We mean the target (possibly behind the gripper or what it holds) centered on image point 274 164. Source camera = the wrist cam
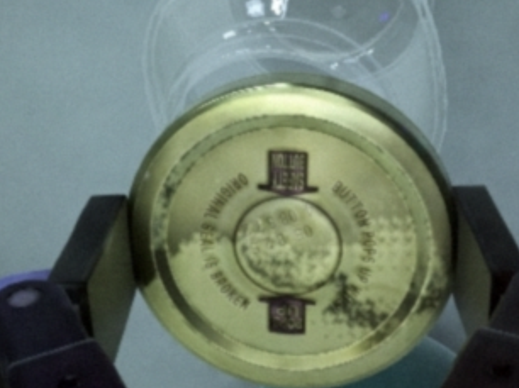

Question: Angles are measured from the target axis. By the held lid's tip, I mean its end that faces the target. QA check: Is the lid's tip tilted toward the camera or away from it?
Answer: The tip is tilted 8° away from the camera.

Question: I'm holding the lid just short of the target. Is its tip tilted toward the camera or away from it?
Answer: Away from the camera.

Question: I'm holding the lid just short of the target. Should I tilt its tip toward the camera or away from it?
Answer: Toward the camera.

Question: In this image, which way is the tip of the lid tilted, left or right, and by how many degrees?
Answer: Right, 2 degrees

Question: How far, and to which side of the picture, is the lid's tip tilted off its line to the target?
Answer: 2° to the right

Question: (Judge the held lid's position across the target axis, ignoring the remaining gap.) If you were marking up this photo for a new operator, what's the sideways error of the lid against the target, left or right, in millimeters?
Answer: Right, 7.5 mm
